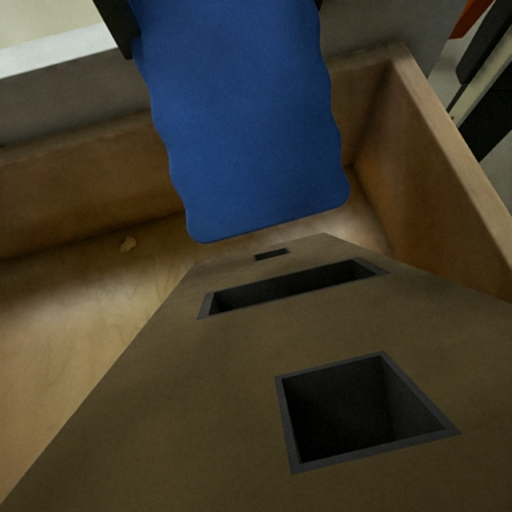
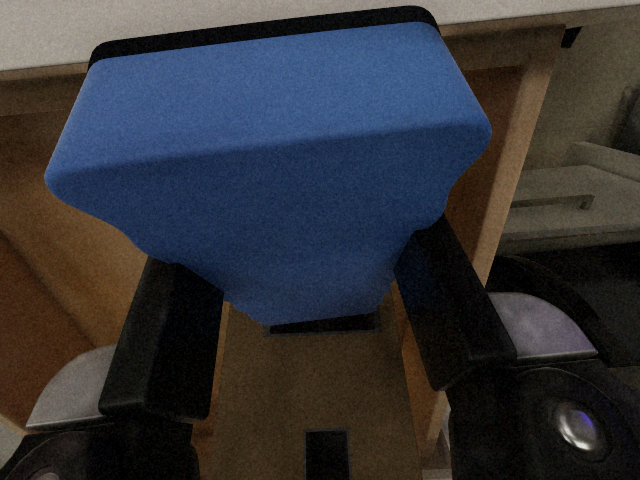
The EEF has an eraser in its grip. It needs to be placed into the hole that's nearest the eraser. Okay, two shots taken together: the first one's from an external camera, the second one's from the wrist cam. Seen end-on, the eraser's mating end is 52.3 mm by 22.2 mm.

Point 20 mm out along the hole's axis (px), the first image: [274, 229]
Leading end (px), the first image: [269, 224]

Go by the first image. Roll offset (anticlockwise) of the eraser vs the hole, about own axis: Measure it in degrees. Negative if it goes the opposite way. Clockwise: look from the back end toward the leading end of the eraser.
4

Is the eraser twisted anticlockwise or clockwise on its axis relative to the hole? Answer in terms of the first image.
Anticlockwise
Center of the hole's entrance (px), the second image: [321, 307]
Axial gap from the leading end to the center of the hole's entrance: 22.2 mm
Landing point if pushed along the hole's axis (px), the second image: [318, 308]

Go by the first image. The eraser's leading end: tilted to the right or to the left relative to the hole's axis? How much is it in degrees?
1° right

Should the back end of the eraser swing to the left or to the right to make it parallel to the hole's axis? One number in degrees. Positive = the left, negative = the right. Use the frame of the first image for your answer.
-1
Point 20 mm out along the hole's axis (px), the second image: [320, 296]

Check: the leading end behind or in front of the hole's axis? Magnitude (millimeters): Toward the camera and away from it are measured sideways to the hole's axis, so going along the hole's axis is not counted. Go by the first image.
0.4 mm in front
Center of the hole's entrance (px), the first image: [287, 284]
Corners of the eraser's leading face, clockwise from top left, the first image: [201, 238], [324, 204], [349, 207], [198, 248]

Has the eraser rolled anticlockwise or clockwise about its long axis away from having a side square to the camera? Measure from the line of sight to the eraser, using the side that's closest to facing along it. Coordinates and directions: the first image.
Anticlockwise
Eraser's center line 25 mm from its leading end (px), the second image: [312, 279]

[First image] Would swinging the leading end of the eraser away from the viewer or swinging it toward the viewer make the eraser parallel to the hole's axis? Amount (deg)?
3° toward

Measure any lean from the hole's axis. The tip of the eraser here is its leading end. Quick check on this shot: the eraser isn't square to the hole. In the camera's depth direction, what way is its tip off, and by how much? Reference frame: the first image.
Away from the camera, 3°
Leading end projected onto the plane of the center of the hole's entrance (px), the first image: [283, 285]
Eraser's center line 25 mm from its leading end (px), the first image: [250, 148]
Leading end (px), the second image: [316, 295]
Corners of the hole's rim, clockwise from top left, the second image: [271, 287], [369, 282], [375, 329], [268, 334]
